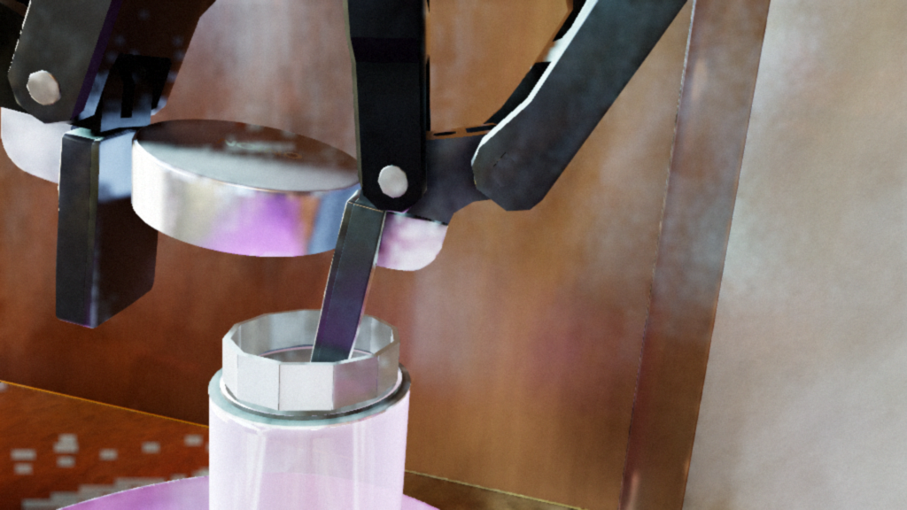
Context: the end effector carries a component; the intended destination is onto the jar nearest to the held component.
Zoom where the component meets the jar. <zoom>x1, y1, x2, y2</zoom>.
<zoom>10, 0, 500, 490</zoom>
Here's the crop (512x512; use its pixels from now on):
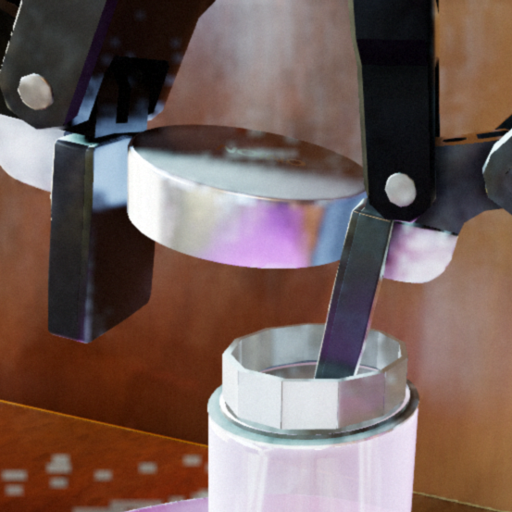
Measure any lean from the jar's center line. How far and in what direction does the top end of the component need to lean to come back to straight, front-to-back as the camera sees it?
17° away from the camera
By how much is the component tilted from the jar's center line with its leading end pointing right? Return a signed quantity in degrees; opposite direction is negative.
-6
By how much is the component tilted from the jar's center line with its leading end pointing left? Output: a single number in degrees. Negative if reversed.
+6
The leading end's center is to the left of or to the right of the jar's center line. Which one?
Left
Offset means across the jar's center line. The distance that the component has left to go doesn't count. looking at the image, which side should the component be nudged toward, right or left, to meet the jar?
right
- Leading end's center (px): [255, 218]
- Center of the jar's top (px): [319, 347]
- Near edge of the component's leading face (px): [243, 267]
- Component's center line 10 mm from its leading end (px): [261, 170]
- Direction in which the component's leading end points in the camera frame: [-0.26, 0.88, 0.39]
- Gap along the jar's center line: 26.7 mm
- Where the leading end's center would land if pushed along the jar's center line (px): [254, 345]
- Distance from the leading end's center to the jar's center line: 13.4 mm
